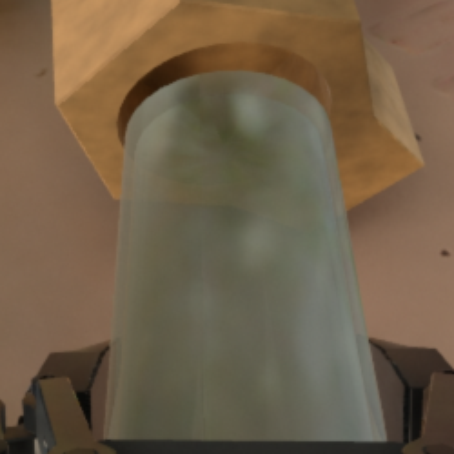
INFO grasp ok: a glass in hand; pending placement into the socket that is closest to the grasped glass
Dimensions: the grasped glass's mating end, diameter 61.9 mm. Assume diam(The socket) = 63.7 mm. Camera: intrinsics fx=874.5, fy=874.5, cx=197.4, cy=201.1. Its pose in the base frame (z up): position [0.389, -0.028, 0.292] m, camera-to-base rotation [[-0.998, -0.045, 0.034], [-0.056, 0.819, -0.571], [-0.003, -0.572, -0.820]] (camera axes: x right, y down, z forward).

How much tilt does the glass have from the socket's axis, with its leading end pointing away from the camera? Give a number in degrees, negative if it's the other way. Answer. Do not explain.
1
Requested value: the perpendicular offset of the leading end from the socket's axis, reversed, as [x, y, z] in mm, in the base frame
[-0.1, 0.0, 0.4]
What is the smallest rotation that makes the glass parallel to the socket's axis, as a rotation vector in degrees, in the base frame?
[0, 0, 6]
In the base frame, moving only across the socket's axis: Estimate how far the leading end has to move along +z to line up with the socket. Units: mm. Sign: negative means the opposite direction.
0.4
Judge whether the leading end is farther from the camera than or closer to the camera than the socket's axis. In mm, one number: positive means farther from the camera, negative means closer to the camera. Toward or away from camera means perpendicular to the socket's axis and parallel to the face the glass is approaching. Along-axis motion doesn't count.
0.4
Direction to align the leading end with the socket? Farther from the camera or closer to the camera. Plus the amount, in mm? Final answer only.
0.4 mm closer
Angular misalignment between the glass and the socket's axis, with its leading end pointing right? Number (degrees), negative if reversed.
6
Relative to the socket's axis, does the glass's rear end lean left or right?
Left
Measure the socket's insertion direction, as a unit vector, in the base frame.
[0.17, -0.98, 0.00]
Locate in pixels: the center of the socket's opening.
(224, 120)
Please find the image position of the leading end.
(228, 141)
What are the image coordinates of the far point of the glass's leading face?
(238, 200)
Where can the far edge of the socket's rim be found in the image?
(235, 182)
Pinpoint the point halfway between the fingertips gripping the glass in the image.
(238, 346)
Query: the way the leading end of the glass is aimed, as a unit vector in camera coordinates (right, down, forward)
[-0.02, -0.82, 0.57]
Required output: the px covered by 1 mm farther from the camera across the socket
2.2
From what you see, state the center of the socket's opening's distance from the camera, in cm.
26.1 cm
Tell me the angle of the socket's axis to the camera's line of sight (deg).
50
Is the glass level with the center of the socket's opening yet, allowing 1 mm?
No
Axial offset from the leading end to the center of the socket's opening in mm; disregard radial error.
7.8 mm
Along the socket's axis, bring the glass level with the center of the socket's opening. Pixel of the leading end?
(224, 121)
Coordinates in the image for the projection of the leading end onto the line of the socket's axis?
(228, 140)
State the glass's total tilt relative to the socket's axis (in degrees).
6
